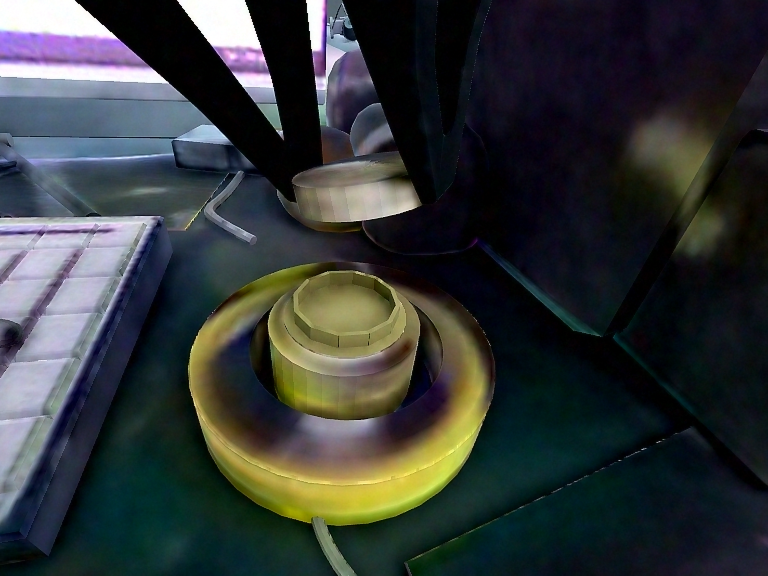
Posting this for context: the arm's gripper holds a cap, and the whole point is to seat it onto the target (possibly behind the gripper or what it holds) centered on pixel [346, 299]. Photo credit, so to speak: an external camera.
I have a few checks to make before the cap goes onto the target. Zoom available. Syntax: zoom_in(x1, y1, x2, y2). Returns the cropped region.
zoom_in(180, 50, 500, 370)
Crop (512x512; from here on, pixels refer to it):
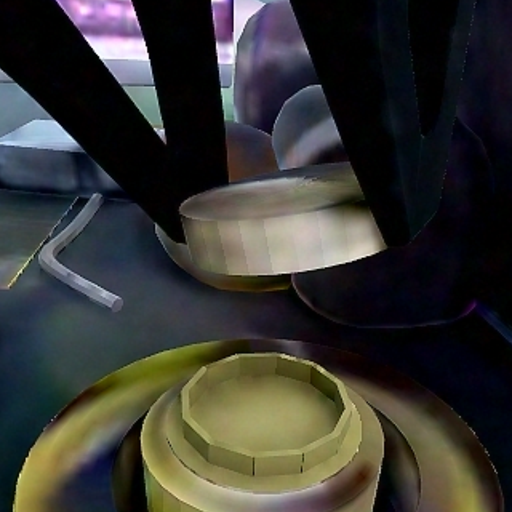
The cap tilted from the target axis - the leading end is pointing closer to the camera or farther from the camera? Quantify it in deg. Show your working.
If it were straight, the cap would be seen about 67° from end-on
It's seen about 75° from end-on
Its top leans 75 - 67 = 8° farther from the camera, so its leading end points closer to the camera
=> 8° closer
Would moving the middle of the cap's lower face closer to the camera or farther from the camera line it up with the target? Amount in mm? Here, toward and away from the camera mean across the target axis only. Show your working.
Leading end at [302, 235], target at [266, 398]
Gap along the axis ≈ 32.9 mm
Pushed straight on, it lands at [291, 385]
Its miss has a component of 15.2 px farther from the camera
Scale that way ≈ 2.94 px/mm
Offset = 15.2 / 2.94 = 5.2 mm
=> 5.2 mm closer
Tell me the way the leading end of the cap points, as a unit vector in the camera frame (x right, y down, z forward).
[0.14, 0.87, 0.47]
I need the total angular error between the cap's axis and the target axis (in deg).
15
